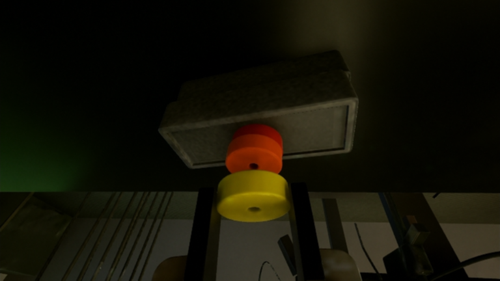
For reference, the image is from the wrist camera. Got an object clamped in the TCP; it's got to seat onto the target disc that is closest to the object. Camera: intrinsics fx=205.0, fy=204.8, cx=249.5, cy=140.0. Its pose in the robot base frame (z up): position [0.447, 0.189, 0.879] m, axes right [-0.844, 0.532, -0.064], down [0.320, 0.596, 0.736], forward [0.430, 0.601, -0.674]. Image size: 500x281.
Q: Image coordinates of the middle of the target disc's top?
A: (253, 166)

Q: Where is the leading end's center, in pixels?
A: (253, 187)

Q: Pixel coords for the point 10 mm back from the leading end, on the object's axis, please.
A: (253, 206)

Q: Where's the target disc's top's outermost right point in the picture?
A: (282, 168)

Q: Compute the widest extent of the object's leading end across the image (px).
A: 70

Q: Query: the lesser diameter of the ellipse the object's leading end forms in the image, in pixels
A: 33

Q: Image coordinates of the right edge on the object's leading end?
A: (287, 186)

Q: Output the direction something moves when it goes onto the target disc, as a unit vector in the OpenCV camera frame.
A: [0.06, -0.74, 0.67]

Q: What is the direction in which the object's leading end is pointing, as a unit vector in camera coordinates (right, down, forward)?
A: [-0.02, -0.77, 0.64]

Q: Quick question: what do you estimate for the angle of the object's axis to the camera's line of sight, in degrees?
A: 63

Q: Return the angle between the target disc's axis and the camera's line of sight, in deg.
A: 55

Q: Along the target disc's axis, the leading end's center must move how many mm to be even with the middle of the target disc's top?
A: 20 mm

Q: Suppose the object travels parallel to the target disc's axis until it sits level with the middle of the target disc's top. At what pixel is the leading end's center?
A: (254, 155)

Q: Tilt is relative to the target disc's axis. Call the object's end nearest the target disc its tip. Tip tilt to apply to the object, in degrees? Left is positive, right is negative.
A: -5°

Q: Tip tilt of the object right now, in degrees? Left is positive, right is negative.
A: +5°

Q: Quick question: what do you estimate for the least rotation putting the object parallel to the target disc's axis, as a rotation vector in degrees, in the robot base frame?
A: [5, 3, 0]

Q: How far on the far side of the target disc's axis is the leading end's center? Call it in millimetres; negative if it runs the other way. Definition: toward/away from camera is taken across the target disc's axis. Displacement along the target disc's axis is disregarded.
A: -11

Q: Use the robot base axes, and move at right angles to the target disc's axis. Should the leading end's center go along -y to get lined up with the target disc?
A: No

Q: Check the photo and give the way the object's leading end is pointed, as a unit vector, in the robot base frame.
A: [0.05, -0.08, -1.00]

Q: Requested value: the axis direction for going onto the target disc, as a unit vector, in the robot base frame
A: [0.00, 0.00, -1.00]
